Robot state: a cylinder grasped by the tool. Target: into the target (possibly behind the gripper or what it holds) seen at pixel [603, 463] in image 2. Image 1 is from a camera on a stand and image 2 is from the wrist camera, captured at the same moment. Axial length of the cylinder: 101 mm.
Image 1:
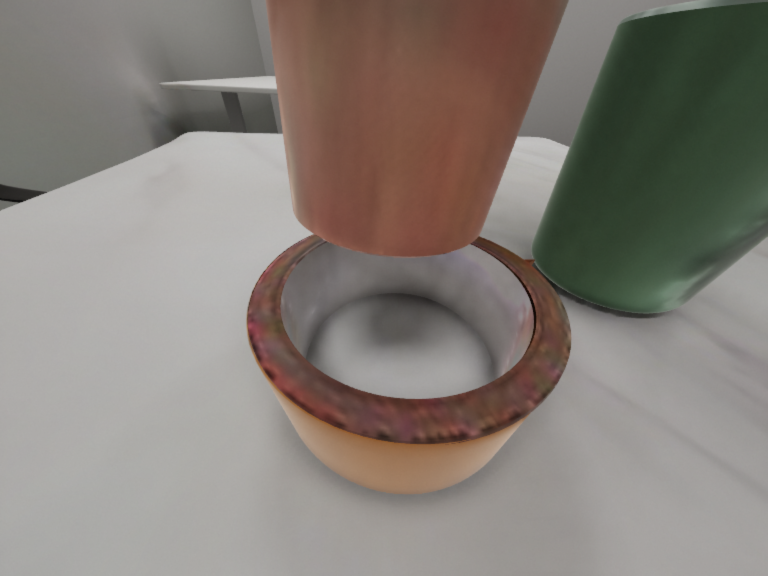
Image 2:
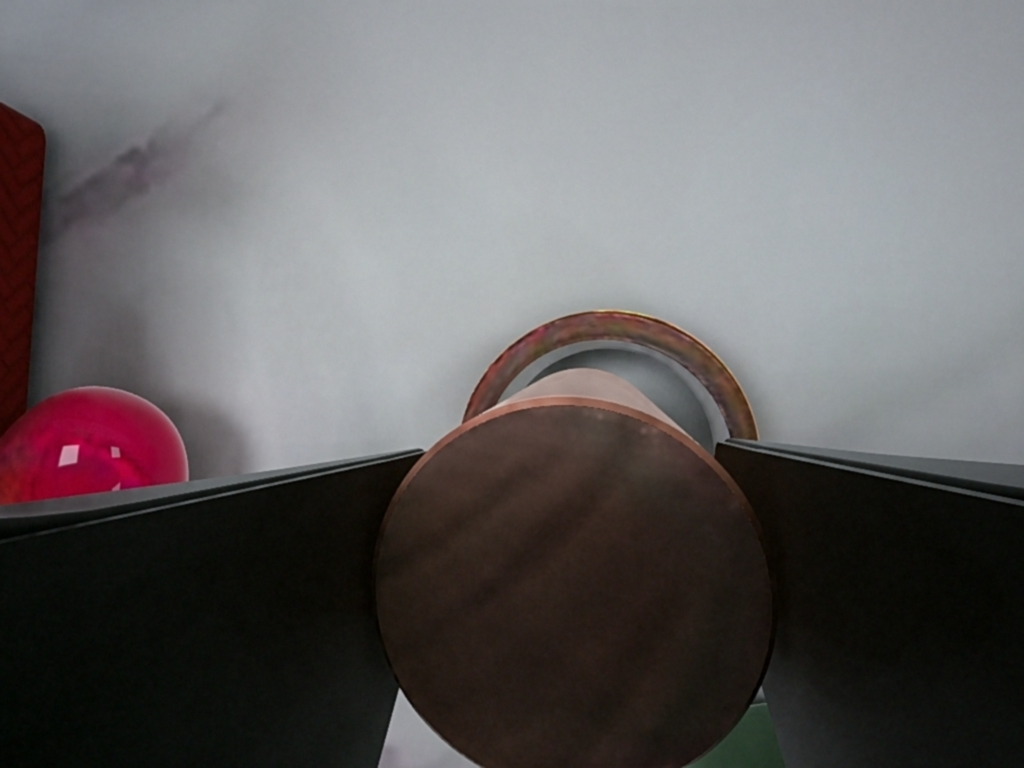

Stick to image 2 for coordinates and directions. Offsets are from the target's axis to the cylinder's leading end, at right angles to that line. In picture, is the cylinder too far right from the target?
No
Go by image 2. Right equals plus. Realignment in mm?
5 mm
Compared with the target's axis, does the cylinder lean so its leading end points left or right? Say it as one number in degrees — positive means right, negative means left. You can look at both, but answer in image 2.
-1
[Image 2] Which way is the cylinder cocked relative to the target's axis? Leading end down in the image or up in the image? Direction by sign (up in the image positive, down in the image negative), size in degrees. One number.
4
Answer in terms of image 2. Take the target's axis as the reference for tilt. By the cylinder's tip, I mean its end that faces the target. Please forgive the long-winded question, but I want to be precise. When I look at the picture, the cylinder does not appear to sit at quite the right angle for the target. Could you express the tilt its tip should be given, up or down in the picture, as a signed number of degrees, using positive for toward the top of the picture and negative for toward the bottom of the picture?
-4°
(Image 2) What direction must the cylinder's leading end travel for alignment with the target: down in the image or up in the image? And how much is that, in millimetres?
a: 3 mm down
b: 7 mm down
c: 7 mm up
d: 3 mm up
b
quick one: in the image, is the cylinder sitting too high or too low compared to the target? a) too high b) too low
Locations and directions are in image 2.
a
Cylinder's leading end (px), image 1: [388, 209]
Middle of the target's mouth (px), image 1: [406, 284]
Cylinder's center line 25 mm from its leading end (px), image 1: [404, 71]
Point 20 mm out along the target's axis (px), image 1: [413, 228]
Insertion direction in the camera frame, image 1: [-0.03, 0.76, 0.65]
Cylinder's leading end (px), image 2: [582, 448]
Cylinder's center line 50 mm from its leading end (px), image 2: [575, 489]
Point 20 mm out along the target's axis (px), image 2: [603, 471]
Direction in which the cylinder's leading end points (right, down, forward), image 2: [0.14, -0.05, 0.99]
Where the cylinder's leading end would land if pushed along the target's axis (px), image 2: [586, 440]
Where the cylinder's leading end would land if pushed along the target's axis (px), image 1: [385, 295]
